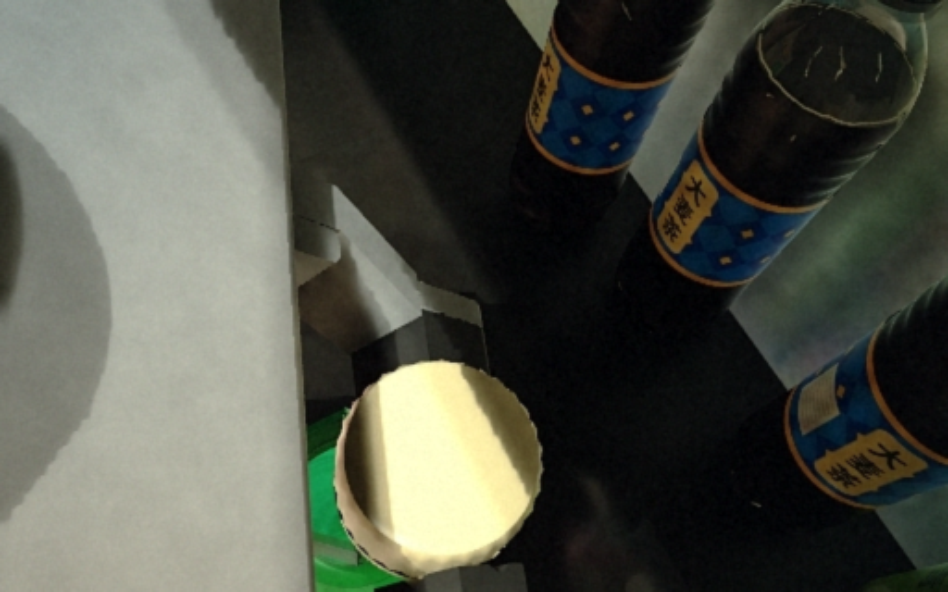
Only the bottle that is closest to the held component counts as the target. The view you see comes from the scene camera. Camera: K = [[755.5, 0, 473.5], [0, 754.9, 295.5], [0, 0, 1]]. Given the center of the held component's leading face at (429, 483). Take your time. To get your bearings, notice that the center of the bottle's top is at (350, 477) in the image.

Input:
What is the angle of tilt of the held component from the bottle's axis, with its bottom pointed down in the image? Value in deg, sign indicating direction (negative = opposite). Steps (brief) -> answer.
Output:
Bottom at (429, 483)
10 mm back along its center line: (436, 467)
If it were straight, that would be at (434, 468)
The difference has a component of 0.7 px up in the image
At about 6.51 px/mm, that's 0.7 / 6.51 = 0.1 mm
Its upper end leans asin(0.1 / 10) = 1° that way, so its bottom points down in the image
Answer: 1
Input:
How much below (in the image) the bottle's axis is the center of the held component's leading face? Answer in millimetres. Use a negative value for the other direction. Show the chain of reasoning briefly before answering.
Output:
Bottom at (429, 483), bottle at (350, 477)
Gap along the axis ≈ 9.8 mm
Pushed straight on, it lands at (425, 497)
Its miss has a component of 18.1 px down in the image
Scale that way ≈ 5.73 px/mm
Offset = 18.1 / 5.73 = 3.2 mm
Answer: 3.2
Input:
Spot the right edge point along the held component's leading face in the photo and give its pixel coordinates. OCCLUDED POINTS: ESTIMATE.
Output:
(520, 487)
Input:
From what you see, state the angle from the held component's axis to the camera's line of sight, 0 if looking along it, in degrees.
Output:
15
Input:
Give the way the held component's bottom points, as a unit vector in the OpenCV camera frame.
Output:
[-0.16, 0.47, 0.87]
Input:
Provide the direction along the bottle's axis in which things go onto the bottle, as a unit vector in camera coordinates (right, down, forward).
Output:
[-0.12, 0.46, 0.88]
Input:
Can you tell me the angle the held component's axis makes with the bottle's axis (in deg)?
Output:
2
